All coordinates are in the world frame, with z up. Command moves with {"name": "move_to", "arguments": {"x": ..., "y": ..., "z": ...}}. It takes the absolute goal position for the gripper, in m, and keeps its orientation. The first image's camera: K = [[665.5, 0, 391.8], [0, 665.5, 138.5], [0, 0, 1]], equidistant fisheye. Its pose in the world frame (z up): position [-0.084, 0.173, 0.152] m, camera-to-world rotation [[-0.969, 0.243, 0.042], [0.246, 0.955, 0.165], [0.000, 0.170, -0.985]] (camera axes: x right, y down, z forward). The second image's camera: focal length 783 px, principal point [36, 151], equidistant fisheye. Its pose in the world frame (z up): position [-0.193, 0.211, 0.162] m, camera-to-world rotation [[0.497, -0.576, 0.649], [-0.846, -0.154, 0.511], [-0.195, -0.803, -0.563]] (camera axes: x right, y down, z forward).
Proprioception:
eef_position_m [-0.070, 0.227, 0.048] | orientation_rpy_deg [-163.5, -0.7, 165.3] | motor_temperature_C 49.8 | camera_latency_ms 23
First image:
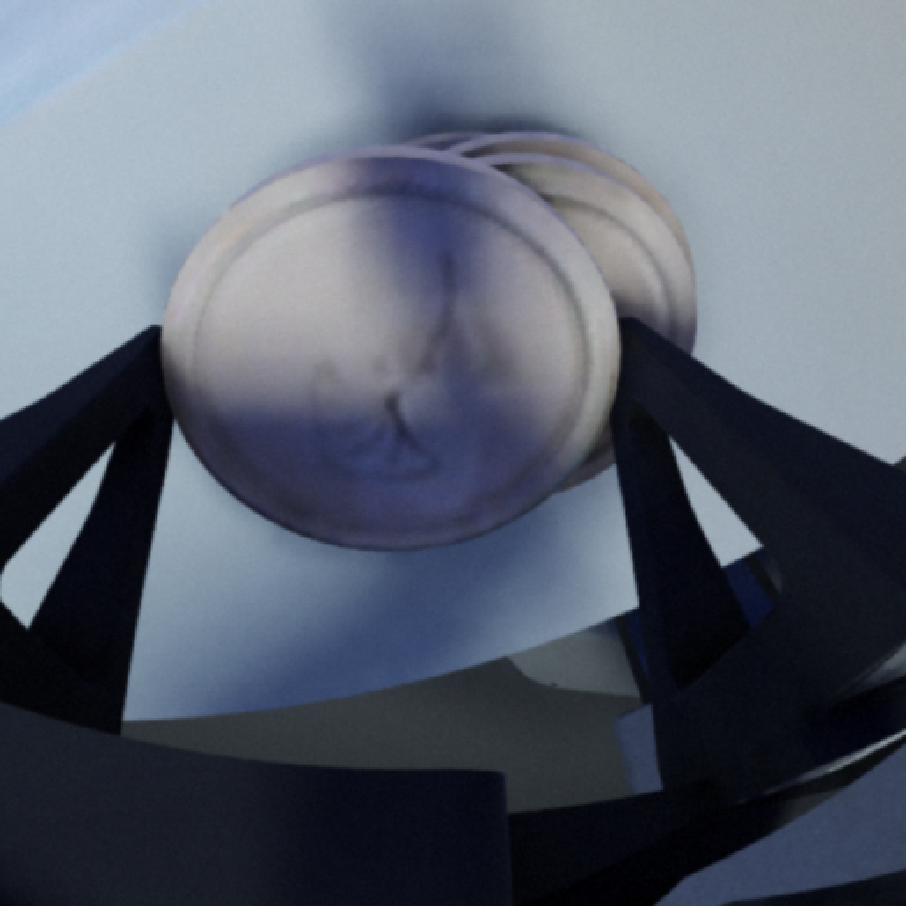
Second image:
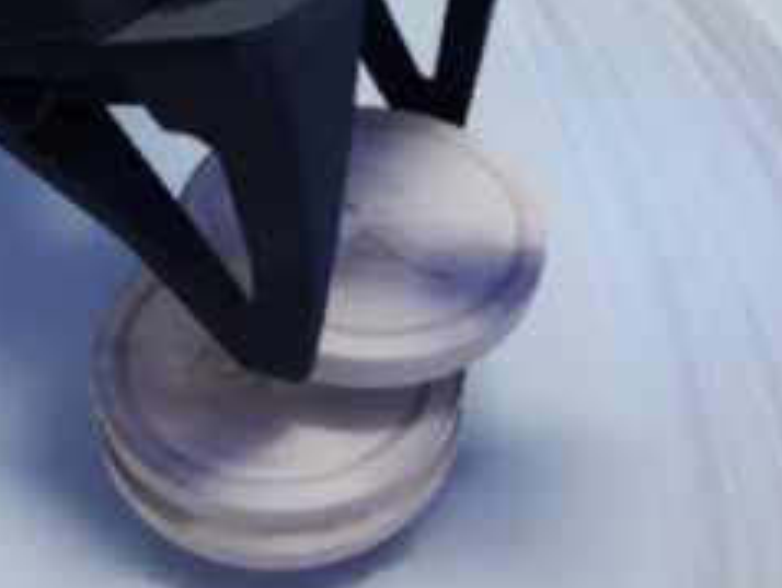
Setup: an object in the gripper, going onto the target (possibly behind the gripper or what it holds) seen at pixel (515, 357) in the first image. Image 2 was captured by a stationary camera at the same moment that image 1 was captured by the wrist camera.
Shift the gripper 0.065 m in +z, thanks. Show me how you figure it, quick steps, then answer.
Now at [-0.070, 0.227, 0.048]
Move by [0.000, 0.000, 0.065]
x: -0.070 + 0.000 = -0.070
y: 0.227 + 0.000 = 0.227
z: 0.048 + 0.065 = 0.113
=> {"name": "move_to", "arguments": {"x": -0.070, "y": 0.227, "z": 0.113}}
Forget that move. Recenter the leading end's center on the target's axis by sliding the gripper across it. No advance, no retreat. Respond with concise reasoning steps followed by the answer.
Now at [-0.070, 0.227, 0.048]
Move by [-0.022, 0.011, 0.000]
x: -0.070 - 0.022 = -0.092
y: 0.227 + 0.011 = 0.238
z: 0.048 + 0.000 = 0.048
=> {"name": "move_to", "arguments": {"x": -0.092, "y": 0.238, "z": 0.048}}
